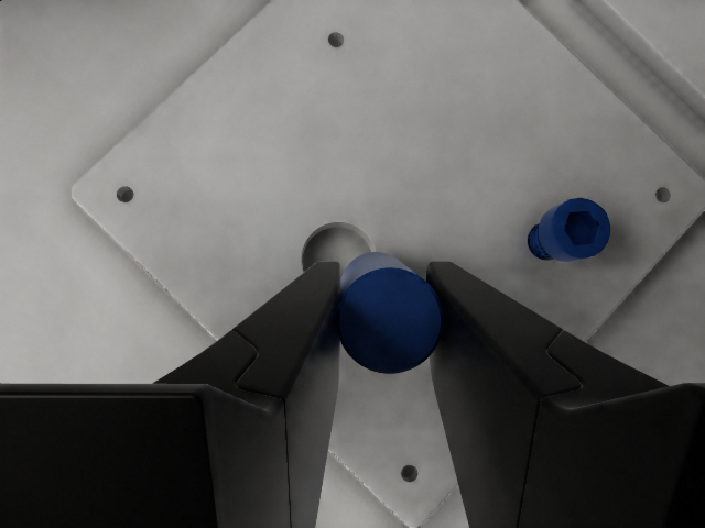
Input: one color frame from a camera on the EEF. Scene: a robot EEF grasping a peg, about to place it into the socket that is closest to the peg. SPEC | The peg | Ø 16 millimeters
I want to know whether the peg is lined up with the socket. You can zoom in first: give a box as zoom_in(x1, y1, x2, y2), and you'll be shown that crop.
zoom_in(270, 150, 550, 430)
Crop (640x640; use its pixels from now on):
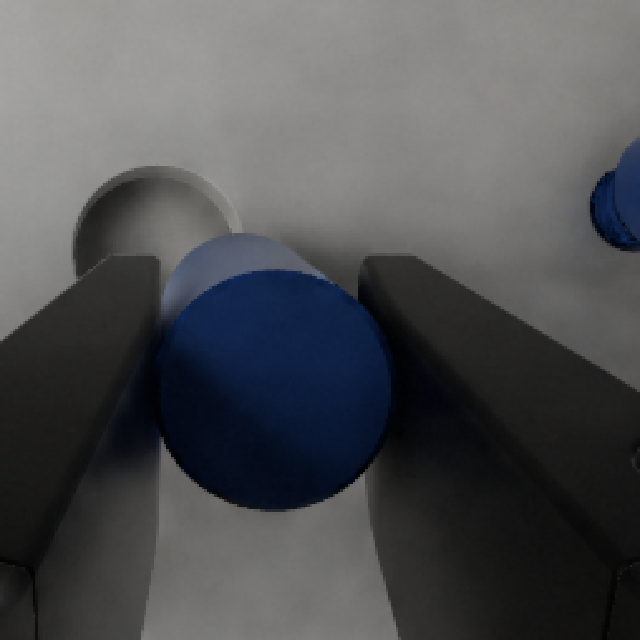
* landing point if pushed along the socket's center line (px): [237, 315]
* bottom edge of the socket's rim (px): [158, 335]
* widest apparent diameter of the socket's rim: 170 px
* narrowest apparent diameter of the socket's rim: 167 px
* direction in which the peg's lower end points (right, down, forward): [-0.01, -0.07, 1.00]
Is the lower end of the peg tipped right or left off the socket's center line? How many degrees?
right, 4°
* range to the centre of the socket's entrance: 14.6 cm
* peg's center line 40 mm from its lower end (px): [266, 371]
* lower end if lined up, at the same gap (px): [160, 246]
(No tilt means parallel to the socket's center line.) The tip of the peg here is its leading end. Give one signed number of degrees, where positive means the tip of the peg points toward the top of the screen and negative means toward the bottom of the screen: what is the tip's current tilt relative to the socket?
9
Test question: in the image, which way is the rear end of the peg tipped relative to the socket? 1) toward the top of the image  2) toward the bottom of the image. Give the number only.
2
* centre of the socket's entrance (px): [158, 249]
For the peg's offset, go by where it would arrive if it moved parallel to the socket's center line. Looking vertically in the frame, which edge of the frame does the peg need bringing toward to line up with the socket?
The top edge
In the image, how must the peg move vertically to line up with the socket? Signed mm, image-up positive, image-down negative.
+6.7 mm
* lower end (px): [241, 313]
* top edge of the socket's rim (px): [158, 165]
